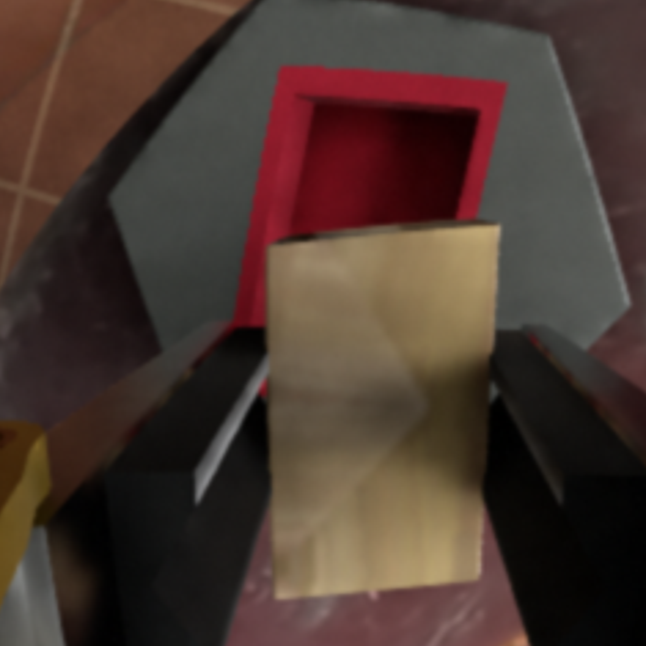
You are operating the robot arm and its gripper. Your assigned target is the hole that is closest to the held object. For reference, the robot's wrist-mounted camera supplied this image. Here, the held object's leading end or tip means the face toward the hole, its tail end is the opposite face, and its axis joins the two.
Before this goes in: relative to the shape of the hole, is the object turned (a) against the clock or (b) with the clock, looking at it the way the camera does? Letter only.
a

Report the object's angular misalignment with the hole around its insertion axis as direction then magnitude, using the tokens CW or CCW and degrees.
CCW 10

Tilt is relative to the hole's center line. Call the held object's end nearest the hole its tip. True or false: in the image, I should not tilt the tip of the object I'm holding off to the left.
True

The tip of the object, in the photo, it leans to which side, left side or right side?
left

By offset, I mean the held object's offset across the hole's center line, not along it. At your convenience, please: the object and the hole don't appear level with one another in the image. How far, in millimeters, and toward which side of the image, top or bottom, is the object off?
Toward the bottom, 21 mm

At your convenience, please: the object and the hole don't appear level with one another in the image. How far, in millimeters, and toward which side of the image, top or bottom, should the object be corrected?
Toward the top, 21 mm

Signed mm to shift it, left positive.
9 mm
